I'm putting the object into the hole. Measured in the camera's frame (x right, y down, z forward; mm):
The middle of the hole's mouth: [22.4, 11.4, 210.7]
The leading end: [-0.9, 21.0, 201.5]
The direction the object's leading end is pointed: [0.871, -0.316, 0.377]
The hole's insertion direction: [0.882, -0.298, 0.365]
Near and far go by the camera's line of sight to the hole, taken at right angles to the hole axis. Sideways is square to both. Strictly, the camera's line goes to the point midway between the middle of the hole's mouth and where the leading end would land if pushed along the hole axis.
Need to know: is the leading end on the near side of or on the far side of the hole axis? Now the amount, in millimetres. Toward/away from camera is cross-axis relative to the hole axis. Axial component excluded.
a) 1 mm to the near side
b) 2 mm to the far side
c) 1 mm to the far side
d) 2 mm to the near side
c

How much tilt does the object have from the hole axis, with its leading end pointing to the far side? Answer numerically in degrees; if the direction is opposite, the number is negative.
+0.6

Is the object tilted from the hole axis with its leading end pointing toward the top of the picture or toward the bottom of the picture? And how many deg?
1.3 deg up

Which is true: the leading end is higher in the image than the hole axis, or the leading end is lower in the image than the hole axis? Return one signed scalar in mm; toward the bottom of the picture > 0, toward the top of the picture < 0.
+2
